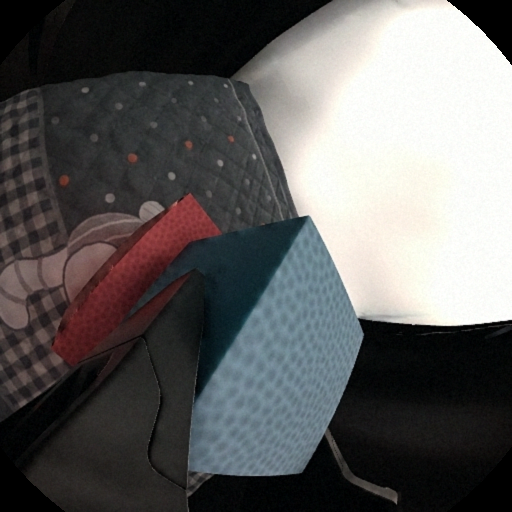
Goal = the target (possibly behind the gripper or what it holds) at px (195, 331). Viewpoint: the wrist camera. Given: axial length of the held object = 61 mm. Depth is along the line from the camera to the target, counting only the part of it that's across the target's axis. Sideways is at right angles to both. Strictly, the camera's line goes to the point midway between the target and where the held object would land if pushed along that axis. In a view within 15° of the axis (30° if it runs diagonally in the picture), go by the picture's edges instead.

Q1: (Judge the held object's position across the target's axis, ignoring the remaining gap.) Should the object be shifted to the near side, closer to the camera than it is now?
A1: No

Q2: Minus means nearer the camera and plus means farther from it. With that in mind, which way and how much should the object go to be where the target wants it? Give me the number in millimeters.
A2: +6 mm
